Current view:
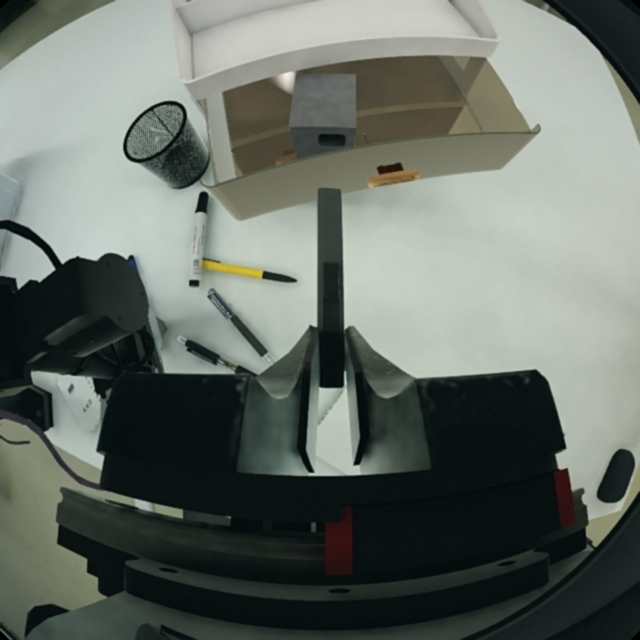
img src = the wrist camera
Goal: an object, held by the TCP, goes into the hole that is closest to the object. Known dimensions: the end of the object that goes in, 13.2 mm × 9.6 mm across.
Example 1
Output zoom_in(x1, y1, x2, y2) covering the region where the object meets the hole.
zoom_in(210, 60, 430, 280)
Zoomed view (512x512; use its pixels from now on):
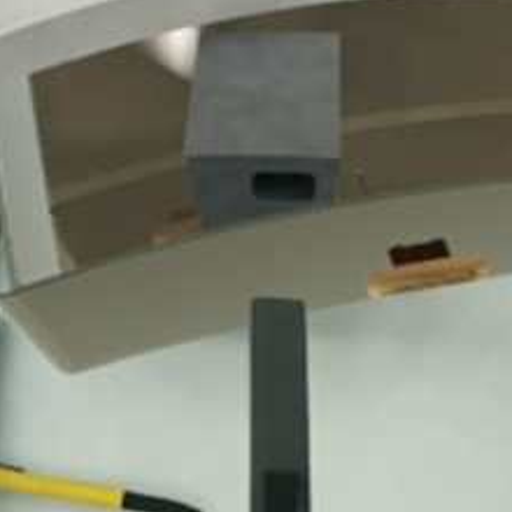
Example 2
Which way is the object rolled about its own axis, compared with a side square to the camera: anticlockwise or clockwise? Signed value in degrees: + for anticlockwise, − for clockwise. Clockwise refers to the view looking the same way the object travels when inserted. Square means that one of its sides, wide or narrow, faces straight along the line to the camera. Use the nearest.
-5.5
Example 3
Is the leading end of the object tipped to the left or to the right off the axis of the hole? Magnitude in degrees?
Left, 3.0°
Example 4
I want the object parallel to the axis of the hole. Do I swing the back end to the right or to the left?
Left
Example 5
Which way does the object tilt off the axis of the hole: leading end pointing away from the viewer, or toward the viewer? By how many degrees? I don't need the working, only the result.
Away, 4.7°
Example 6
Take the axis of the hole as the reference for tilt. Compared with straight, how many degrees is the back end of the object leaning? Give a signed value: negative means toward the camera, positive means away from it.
-4.7°
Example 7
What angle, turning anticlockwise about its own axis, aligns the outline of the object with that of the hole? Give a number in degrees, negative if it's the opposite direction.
6.6
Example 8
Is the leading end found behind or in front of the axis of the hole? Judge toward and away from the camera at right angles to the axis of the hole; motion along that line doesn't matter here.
In front
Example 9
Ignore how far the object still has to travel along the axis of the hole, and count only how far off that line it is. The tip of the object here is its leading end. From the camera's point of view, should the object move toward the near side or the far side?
Toward the far side.
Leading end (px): [276, 304]
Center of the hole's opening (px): [283, 186]
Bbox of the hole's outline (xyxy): [249, 172, 316, 201]
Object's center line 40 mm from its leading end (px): [278, 461]
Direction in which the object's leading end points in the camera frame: [0.00, -0.99, 0.11]
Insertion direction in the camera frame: [0.05, -1.00, 0.03]
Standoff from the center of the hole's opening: 0.0418 m
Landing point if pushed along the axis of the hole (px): [283, 166]
